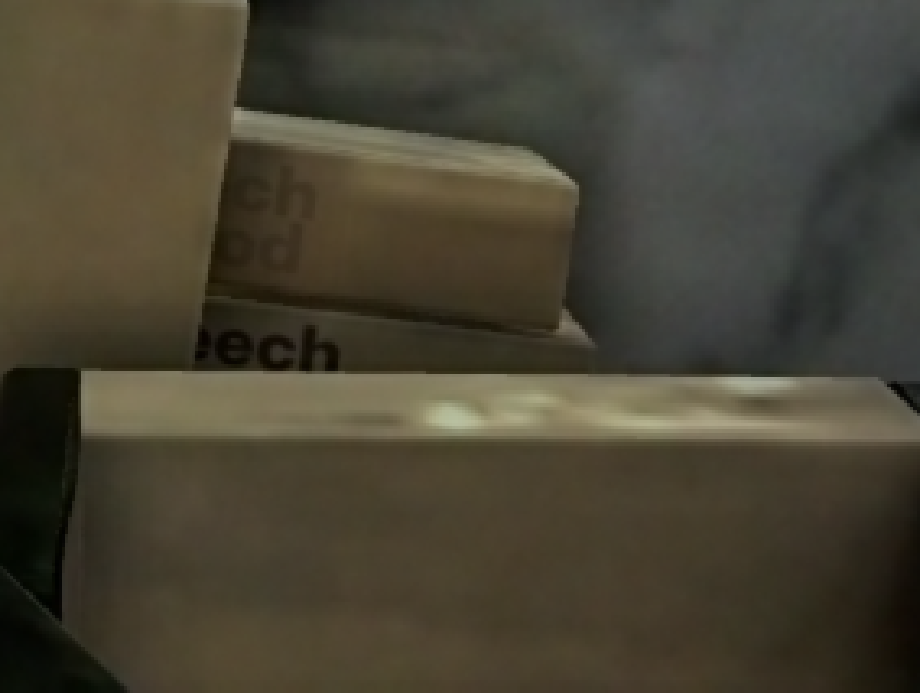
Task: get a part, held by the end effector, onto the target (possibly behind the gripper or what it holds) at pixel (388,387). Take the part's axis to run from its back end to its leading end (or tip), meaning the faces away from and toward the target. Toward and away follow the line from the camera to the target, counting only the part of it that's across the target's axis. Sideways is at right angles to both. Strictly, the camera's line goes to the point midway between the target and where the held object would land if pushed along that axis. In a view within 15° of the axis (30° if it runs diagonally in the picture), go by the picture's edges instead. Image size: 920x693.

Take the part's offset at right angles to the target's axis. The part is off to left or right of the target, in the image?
Right

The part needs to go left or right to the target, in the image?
Left

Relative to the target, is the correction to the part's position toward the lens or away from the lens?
Toward the lens

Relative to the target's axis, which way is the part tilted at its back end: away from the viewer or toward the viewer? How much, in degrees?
4° away

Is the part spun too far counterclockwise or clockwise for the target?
Counterclockwise

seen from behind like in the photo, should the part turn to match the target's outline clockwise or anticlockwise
clockwise

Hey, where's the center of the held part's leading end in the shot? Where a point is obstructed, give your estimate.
(456, 504)

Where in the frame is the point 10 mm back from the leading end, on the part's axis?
(476, 552)

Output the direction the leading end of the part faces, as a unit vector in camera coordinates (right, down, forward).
[-0.01, -0.17, 0.99]

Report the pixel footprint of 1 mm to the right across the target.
9.7

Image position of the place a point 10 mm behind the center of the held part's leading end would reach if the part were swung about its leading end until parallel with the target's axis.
(472, 544)

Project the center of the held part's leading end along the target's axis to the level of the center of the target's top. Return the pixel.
(426, 430)
